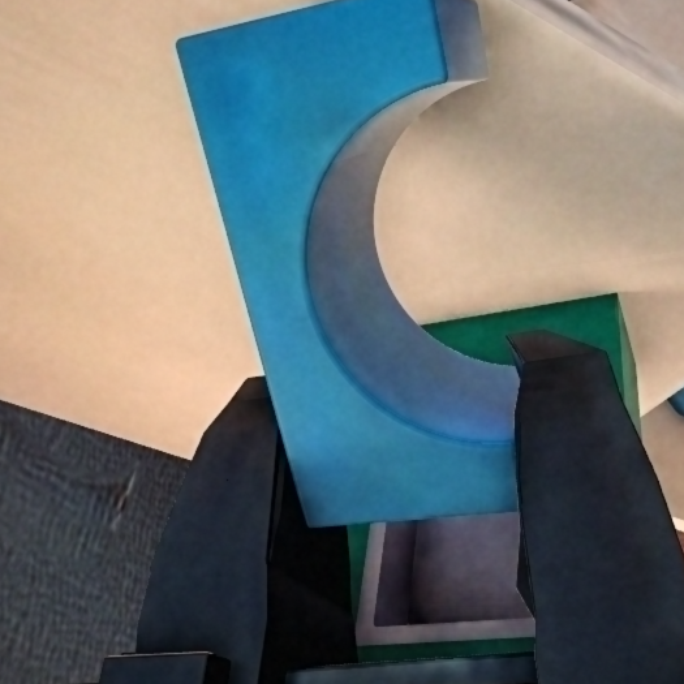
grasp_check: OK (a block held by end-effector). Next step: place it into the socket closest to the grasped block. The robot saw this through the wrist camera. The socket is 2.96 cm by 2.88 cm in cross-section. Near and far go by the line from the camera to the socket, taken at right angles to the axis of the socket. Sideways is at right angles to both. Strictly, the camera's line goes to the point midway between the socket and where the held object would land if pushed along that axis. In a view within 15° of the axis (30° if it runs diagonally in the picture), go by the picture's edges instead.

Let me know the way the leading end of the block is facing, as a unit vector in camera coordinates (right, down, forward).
[0.19, 0.94, 0.29]

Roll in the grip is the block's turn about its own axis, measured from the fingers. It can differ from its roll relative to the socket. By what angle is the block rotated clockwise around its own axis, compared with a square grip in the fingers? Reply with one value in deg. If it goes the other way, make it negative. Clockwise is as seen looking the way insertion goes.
0

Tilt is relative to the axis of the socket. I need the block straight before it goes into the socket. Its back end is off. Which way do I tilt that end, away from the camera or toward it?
Toward the camera.

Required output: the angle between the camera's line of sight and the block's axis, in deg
67°

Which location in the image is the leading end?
[437, 471]

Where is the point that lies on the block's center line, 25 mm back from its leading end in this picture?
[399, 298]

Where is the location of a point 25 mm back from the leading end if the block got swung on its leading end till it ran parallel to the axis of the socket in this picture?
[367, 363]

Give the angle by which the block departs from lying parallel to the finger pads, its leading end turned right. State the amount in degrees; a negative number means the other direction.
-2

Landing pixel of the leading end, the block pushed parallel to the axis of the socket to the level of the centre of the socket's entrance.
[483, 543]

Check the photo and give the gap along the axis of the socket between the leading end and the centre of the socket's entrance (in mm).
22.2 mm

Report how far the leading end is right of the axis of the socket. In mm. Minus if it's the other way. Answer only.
+1.1

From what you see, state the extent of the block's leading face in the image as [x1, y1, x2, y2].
[305, 421, 550, 530]

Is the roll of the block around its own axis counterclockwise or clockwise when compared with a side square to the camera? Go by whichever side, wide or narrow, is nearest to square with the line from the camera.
clockwise

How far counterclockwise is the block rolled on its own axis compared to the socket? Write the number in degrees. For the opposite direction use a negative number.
+1

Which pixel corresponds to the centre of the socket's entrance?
[469, 534]
